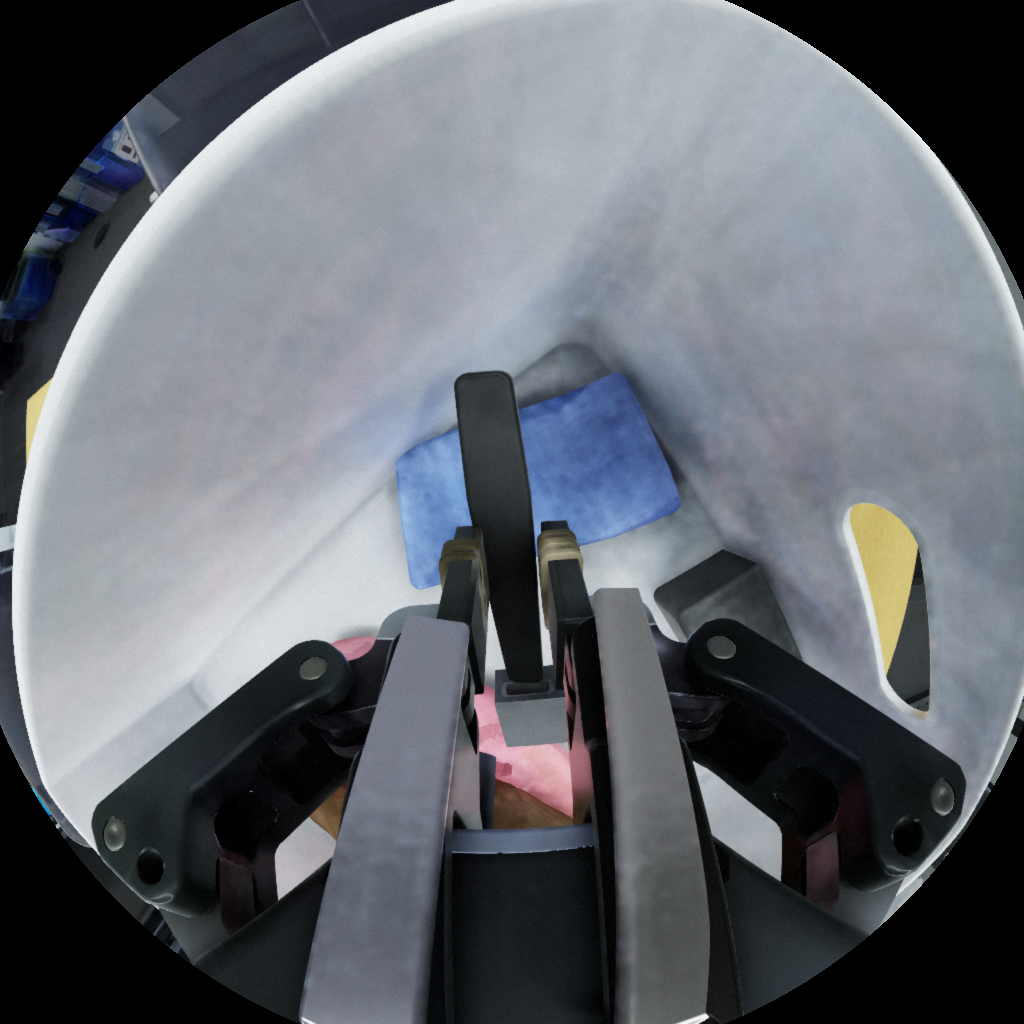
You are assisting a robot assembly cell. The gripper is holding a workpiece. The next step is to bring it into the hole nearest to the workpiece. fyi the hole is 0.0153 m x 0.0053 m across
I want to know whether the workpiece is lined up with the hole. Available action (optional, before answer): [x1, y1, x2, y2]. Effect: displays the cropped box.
[450, 560, 620, 730]
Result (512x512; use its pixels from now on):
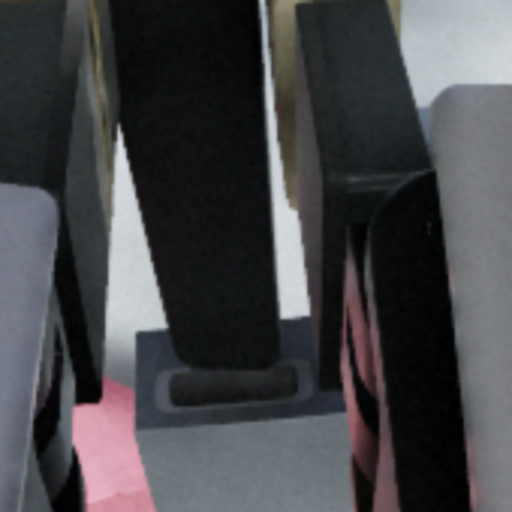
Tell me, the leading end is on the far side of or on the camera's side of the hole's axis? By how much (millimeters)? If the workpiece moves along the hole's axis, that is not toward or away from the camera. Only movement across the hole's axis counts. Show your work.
Leading end at x=231, y=361, hole at x=233, y=385
Gap along the axis ≈ 1.7 mm
Pushed straight in, it lands at x=232, y=369
Its miss has a component of 16.5 px away from the camera
Scale that way ≈ 6.53 px/mm
Offset = 16.5 / 6.53 = 2.5 mm
Answer: 2.5 mm to the far side
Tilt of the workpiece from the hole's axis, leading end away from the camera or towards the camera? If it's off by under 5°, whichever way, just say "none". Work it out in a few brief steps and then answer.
If it were straight, the workpiece would be seen about 37° from end-on
It's seen about 36° from end-on
Its tail end leans 37 - 36 = 1° towards the camera, so its leading end points away from the camera
Answer: none
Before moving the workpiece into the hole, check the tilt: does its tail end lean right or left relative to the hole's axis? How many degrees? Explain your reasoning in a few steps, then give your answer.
Leading end at x=231, y=361
50 mm back along its center line: x=185, y=41
If it were straight, that would be at x=183, y=36
The difference has a component of 1.4 px right
At about 10.9 px/mm, that's 1.4 / 10.9 = 0.1 mm
Its tail end leans asin(0.1 / 50) = 0° that way
Answer: 0°
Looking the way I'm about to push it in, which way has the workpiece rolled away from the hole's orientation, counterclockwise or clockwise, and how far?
Clockwise, 7°.
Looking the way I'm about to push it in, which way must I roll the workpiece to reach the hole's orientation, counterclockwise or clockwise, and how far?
Counterclockwise, 7°.
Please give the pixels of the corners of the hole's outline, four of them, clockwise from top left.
x=169, y=373, x=295, y=362, x=299, y=397, x=169, y=408
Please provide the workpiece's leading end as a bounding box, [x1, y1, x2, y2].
[182, 348, 279, 374]
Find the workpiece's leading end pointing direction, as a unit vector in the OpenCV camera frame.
[0.11, 0.87, 0.48]
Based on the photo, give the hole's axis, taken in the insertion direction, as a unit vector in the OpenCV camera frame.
[0.11, 0.88, 0.47]
